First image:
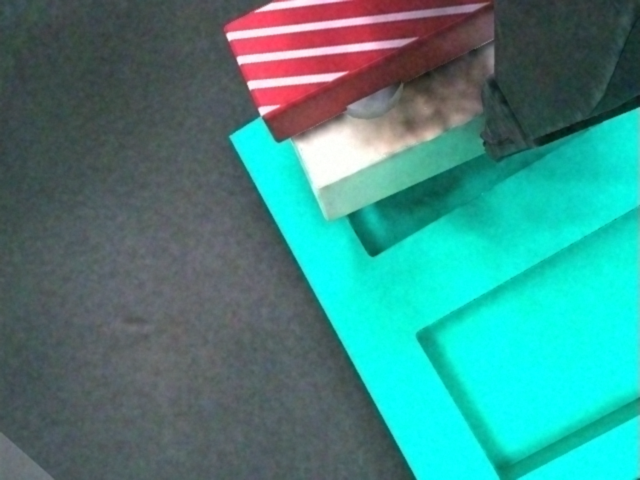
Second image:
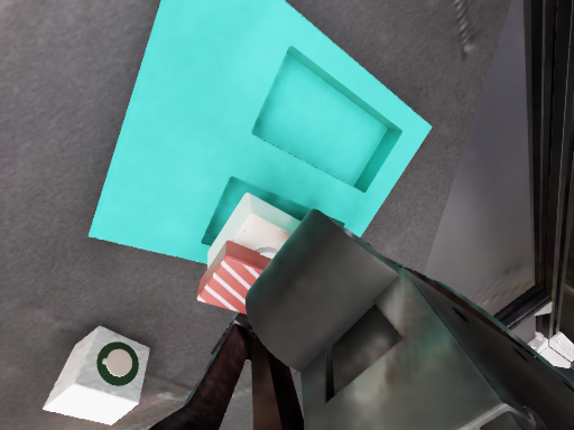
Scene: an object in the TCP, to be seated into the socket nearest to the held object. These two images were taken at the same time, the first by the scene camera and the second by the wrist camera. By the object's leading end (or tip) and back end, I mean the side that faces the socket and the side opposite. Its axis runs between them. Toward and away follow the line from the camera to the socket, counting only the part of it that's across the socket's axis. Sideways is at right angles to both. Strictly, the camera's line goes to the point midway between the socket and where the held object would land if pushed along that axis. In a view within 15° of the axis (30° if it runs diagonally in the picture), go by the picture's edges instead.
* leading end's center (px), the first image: (441, 95)
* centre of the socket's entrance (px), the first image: (459, 118)
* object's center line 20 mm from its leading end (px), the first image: (442, 41)
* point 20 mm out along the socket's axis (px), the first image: (462, 83)
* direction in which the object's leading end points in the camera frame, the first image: [0.20, 0.28, 0.94]
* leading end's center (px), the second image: (288, 250)
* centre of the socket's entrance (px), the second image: (279, 232)
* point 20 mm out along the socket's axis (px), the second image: (291, 252)
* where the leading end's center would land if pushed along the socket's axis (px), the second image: (281, 238)
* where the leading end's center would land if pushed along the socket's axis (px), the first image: (441, 115)
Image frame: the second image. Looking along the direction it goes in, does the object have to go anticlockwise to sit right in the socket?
Yes
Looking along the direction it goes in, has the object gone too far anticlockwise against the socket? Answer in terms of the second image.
No
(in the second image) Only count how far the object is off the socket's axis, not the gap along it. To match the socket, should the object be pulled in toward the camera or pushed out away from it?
Pulled in
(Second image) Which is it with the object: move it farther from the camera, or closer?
Move it closer to the camera, 4.4 mm.
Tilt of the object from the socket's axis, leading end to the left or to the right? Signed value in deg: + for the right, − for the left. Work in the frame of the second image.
7
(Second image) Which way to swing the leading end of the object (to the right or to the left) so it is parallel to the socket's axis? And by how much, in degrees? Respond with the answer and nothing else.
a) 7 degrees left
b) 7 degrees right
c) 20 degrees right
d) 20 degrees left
a
